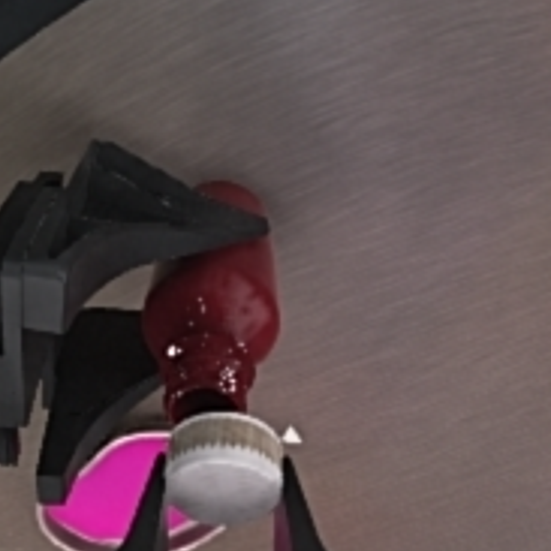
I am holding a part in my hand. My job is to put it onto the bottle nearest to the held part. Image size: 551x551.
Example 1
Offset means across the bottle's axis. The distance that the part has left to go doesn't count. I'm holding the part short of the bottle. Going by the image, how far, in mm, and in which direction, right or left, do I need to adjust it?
6.1 mm, left

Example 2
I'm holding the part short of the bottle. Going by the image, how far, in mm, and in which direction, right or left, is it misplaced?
6.1 mm, right

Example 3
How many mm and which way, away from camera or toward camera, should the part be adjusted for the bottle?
14.7 mm away from the camera.

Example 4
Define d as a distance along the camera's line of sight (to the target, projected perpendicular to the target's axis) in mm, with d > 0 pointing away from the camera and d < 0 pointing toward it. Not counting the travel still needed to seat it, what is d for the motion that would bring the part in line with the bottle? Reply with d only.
14.7
